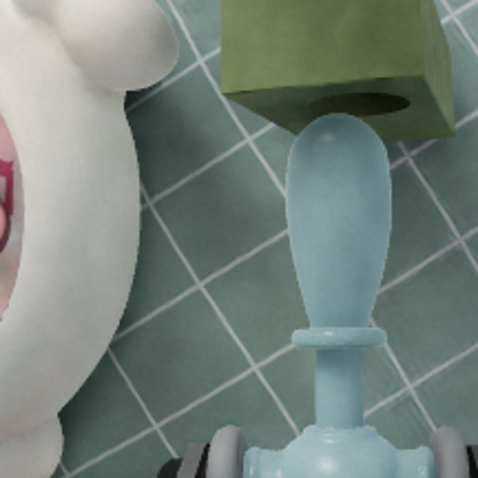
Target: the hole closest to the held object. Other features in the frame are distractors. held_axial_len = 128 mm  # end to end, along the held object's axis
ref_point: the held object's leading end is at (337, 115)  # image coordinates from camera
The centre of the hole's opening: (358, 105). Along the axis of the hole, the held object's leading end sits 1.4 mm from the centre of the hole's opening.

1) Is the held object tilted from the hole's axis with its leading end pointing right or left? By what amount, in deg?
right, 1 degree
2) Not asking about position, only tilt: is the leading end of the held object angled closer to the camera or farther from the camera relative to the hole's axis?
farther
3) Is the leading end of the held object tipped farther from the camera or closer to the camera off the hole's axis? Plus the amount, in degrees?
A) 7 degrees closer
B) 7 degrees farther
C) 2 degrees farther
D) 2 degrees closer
B
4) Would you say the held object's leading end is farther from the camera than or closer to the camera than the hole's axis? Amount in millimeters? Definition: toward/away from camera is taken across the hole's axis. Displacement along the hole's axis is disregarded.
Can't tell exactly from this view: somewhere between 2.0 mm farther and 15.0 mm farther. A closer look or another angle would help.
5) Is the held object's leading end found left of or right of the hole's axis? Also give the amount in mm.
left, 6.2 mm
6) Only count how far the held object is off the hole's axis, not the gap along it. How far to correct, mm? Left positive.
-6.2 mm
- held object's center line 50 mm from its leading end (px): (337, 281)
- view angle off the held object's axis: 71 degrees
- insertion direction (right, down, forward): [-0.02, -1.00, 0.03]
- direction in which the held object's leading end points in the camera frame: [0.01, -0.99, 0.14]
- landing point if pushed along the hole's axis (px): (337, 111)
